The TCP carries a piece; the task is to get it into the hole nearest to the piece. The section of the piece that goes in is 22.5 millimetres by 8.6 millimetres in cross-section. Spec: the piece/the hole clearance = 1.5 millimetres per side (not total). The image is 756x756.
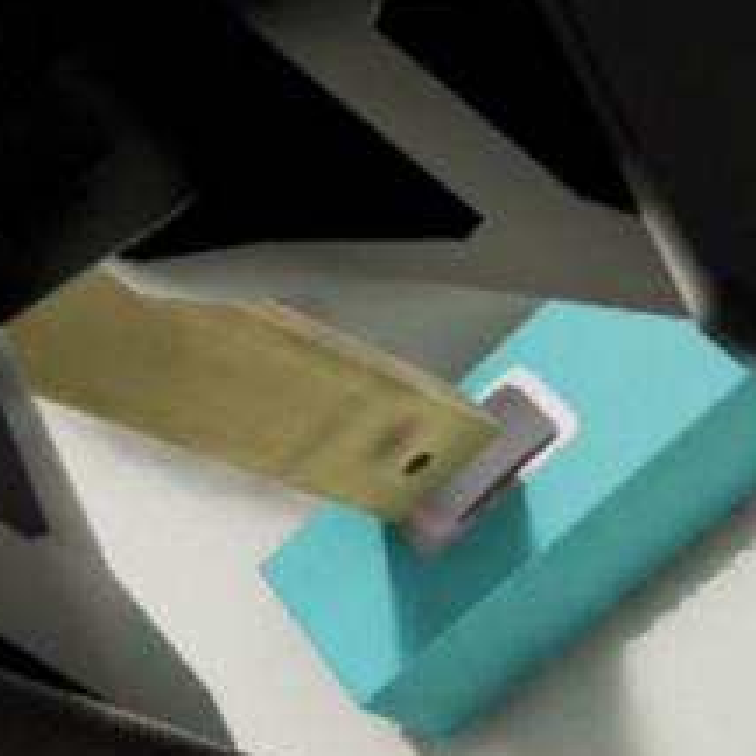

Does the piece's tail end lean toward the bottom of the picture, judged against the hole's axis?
yes
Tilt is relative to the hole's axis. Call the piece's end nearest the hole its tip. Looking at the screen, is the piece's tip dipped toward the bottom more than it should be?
No
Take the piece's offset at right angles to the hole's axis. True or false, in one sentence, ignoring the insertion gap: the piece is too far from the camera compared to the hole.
True, it is too far from the camera.
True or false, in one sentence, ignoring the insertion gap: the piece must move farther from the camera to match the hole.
False, it must not move farther from the camera.
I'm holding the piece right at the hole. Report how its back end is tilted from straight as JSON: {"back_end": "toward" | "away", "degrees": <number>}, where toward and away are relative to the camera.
{"back_end": "toward", "degrees": 6}
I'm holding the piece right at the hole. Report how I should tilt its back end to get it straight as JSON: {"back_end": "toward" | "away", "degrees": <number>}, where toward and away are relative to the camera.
{"back_end": "away", "degrees": 6}
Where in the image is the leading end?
(436, 459)
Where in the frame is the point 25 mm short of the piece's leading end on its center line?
(365, 429)
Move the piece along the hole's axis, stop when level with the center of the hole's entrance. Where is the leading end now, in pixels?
(439, 461)
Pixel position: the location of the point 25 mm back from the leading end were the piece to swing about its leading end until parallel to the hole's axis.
(354, 412)
